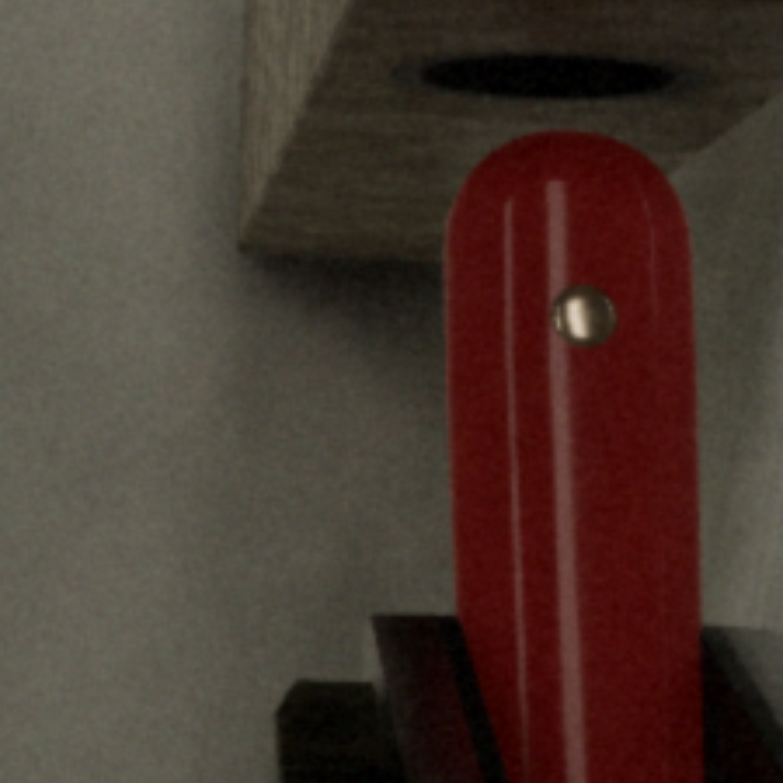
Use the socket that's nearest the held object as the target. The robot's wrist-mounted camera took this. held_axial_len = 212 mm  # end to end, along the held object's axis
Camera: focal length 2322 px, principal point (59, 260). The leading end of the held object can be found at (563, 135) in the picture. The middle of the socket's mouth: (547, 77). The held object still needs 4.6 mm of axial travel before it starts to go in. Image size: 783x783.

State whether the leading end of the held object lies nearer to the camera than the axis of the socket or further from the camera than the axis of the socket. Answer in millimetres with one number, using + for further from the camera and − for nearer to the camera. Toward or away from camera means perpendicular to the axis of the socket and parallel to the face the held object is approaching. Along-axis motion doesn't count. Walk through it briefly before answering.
Leading end at (563, 135), socket at (547, 77)
Gap along the axis ≈ 4.6 mm
Pushed straight in, it lands at (563, 74)
Its miss has a component of 3.0 px nearer to the camera
Scale that way ≈ 3.14 px/mm
Offset = 3.0 / 3.14 = 1.0 mm
=> -1.0
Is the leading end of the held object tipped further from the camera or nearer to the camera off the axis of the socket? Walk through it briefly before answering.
If it were straight, the held object would be seen about 78° from end-on
It's seen about 69° from end-on
Its rear end leans 78 - 69 = 9° nearer to the camera, so its leading end points further from the camera
=> further
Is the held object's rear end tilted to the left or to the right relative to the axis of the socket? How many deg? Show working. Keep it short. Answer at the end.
Leading end at (563, 135)
30 mm back along its center line: (575, 535)
If it were straight, that would be at (557, 543)
The difference has a component of 17.3 px to the right
At about 14.43 px/mm, that's 17.3 / 14.43 = 1.2 mm
Its rear end leans asin(1.2 / 30) = 2° that way, so its leading end points to the left
=> 2° right
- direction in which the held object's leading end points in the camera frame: [0.04, -0.95, 0.31]
